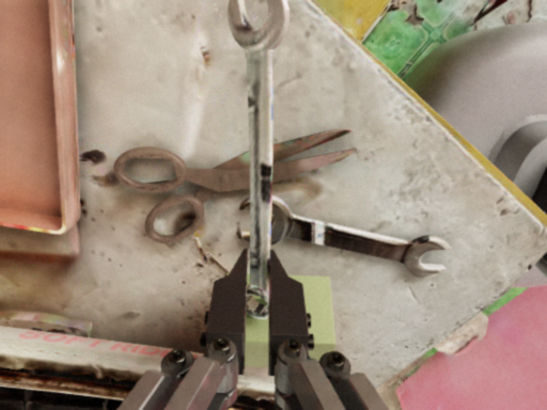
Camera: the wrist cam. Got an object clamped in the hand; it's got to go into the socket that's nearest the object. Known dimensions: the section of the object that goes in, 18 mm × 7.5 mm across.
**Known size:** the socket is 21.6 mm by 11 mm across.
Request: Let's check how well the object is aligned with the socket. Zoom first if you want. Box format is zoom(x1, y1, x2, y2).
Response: zoom(170, 210, 340, 380)
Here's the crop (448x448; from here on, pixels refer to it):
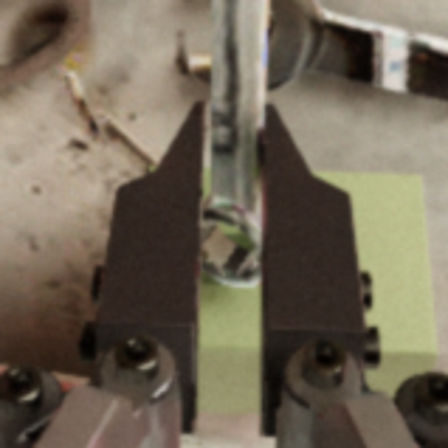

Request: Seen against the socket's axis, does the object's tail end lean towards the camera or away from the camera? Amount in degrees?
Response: away, 24°

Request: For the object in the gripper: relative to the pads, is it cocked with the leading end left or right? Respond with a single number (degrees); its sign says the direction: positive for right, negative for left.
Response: 2

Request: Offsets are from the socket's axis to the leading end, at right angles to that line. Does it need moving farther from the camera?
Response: Yes.

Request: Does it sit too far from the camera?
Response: No.

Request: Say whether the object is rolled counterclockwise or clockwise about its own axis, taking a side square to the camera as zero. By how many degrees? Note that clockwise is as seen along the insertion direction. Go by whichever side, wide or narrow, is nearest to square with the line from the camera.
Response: clockwise, 25°

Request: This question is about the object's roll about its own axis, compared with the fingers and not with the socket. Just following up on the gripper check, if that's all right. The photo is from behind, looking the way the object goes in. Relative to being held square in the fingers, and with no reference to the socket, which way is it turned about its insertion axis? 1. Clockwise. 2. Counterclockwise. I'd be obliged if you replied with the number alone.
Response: 1

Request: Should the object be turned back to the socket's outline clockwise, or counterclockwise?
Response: counterclockwise
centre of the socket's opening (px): (239, 258)
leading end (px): (235, 273)
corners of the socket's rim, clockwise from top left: (188, 231), (292, 235), (291, 286), (183, 283)
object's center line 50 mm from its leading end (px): (234, 45)
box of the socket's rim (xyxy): [183, 231, 292, 286]
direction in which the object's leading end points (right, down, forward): [-0.01, 0.90, 0.43]
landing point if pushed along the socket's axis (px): (235, 290)
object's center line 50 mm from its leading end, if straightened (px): (235, 134)
